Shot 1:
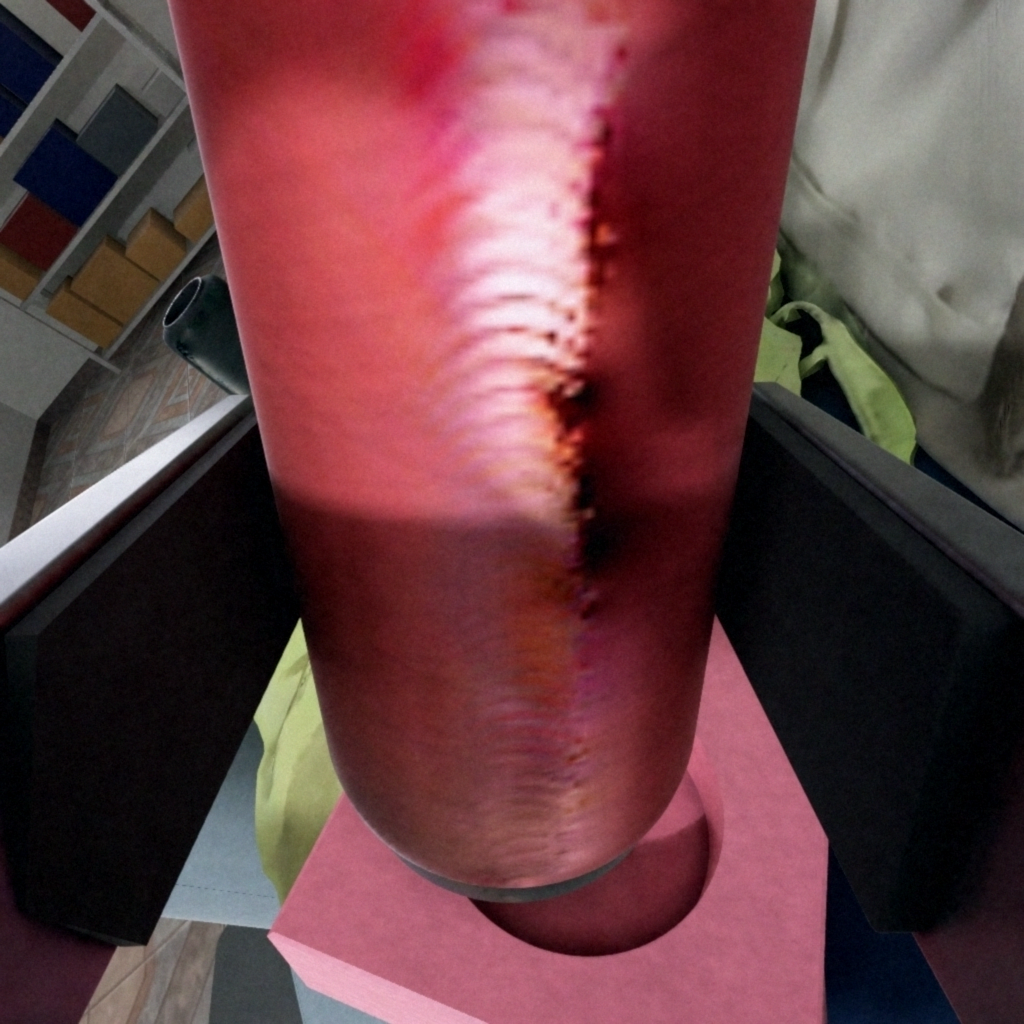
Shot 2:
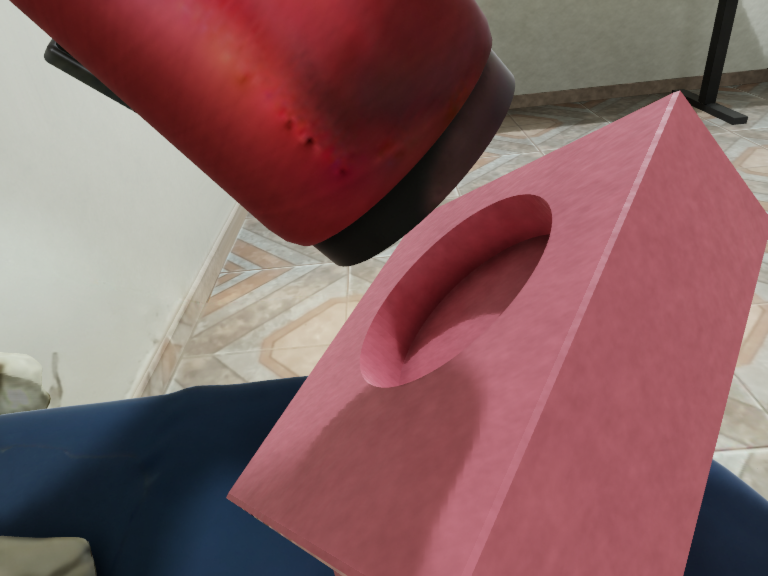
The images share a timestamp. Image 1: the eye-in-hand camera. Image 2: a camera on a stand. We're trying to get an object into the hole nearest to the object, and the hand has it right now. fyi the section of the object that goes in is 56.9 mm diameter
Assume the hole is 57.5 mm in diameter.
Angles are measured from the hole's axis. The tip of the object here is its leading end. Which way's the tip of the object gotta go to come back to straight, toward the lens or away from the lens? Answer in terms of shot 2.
Toward
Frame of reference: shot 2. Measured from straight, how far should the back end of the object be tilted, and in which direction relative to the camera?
5°, away from the camera
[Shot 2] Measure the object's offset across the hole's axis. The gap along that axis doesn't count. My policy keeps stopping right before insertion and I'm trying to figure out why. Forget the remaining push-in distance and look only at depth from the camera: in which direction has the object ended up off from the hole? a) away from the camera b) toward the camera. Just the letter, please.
b
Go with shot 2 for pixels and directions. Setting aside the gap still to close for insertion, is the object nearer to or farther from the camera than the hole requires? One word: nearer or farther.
nearer
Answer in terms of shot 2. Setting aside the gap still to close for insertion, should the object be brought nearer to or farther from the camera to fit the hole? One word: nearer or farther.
farther
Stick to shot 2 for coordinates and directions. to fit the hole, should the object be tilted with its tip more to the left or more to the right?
left
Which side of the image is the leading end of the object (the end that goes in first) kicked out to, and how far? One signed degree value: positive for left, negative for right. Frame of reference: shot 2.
-2°
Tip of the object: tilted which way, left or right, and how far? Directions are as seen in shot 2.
2° to the right
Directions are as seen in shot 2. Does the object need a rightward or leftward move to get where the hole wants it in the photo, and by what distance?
Leftward, 12.9 mm
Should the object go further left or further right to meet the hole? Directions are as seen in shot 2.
left
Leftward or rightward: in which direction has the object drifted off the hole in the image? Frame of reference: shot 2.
Rightward
